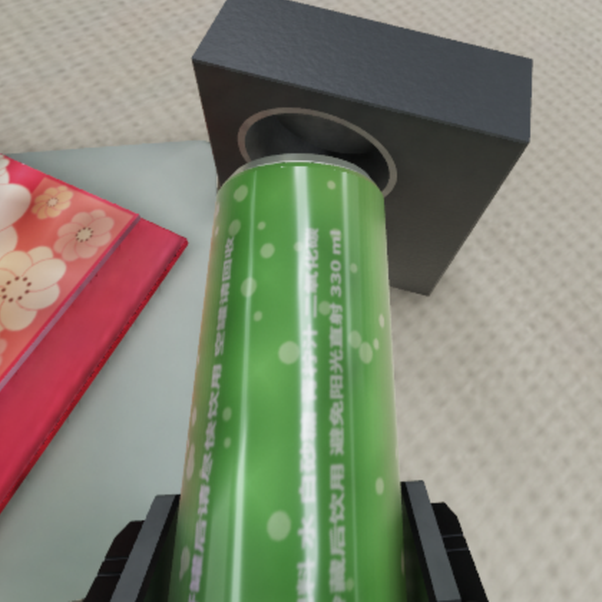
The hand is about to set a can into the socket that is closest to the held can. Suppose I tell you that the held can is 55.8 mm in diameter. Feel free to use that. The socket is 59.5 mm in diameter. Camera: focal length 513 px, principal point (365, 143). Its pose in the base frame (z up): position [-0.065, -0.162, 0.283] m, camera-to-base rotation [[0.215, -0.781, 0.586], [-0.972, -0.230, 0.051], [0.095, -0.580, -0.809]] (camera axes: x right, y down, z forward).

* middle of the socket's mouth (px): (316, 162)
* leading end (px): (302, 185)
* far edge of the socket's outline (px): (304, 196)
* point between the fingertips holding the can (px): (292, 526)
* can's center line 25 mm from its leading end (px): (300, 256)
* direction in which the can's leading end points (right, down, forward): [-0.03, -0.87, 0.50]
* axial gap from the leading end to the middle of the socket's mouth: 22.4 mm
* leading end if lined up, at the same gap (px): (300, 210)
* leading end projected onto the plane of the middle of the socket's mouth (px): (319, 135)
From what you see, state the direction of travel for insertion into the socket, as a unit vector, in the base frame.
[1.00, 0.00, 0.00]
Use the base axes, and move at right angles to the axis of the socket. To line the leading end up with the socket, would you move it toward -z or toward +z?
-z
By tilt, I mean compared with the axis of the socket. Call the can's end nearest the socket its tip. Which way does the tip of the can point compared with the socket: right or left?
Left
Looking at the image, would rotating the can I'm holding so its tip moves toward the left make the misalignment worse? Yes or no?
Yes
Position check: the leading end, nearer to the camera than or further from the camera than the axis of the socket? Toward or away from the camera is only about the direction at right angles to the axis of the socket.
nearer
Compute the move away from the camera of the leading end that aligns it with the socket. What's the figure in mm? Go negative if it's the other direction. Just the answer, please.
18.6
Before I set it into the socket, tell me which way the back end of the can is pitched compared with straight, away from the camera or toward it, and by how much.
Away from the camera by 3.1°
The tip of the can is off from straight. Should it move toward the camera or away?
away
